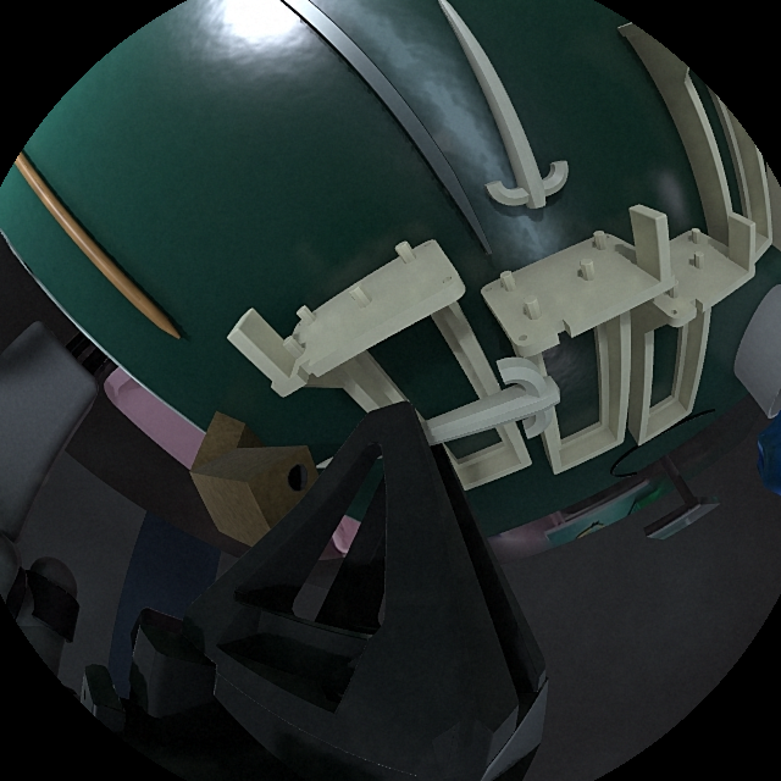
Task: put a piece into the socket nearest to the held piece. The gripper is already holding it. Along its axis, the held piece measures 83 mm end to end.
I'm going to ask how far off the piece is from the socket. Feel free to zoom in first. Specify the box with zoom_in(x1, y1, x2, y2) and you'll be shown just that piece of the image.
zoom_in(240, 390, 370, 520)
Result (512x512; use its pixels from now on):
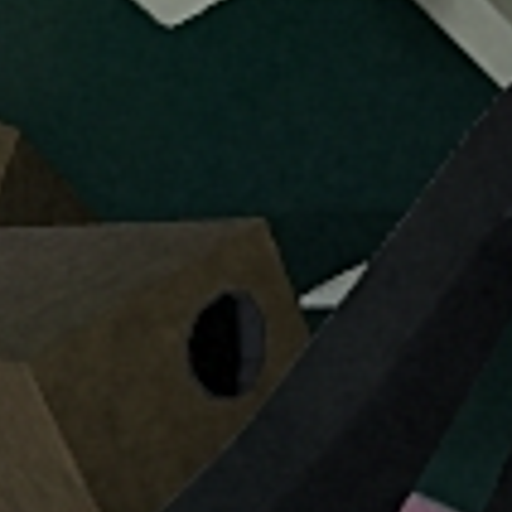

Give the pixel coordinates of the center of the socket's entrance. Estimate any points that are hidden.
(228, 344)

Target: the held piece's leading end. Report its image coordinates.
(304, 301)

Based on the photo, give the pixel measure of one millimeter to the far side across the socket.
8.6

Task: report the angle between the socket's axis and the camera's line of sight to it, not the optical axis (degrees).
39°

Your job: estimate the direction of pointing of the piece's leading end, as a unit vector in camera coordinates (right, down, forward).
[-0.86, 0.34, 0.38]

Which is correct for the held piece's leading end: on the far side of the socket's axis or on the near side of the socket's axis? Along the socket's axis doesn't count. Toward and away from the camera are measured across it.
Far side

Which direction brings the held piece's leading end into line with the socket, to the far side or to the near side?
Near side

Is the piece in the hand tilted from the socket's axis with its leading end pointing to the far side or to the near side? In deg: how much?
Near side, 6°

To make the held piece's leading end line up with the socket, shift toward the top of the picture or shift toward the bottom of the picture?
Down

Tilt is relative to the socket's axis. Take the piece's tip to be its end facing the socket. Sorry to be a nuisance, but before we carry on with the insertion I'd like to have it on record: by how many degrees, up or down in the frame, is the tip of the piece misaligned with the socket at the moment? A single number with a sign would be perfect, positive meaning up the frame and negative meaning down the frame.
-13°

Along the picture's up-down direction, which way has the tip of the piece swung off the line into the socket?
Downward

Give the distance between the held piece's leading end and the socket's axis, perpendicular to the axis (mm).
7 mm
